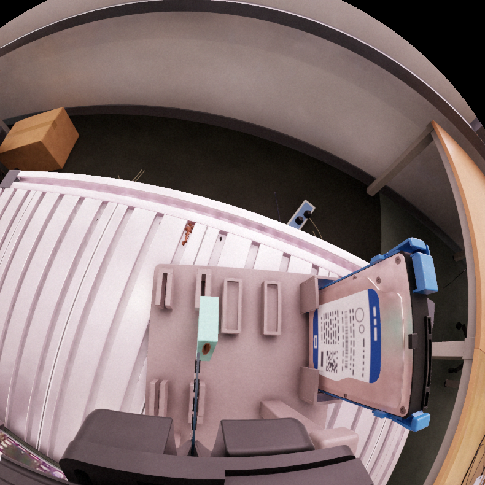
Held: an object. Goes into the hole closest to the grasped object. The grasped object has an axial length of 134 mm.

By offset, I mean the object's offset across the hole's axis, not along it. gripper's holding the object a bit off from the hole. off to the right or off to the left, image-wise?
to the left

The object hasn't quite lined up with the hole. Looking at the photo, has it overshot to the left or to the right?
It has overshot to the left.

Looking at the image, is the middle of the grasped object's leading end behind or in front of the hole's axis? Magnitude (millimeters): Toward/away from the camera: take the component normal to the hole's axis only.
Unclear from this view: probably between 3.0 mm in front and 11.0 mm behind. I'd look again from closer, or from another side.

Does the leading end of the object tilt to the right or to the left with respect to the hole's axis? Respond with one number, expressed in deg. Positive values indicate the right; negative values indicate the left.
0

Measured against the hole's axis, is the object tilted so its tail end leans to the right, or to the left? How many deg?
0°

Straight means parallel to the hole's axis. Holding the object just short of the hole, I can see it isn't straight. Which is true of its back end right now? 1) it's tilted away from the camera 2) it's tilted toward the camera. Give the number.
1
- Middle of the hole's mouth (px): (206, 349)
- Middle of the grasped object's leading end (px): (198, 353)
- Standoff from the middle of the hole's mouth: 3.2 mm
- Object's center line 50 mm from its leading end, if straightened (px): (194, 426)
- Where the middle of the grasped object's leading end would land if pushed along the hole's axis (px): (198, 349)
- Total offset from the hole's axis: 5.3 mm
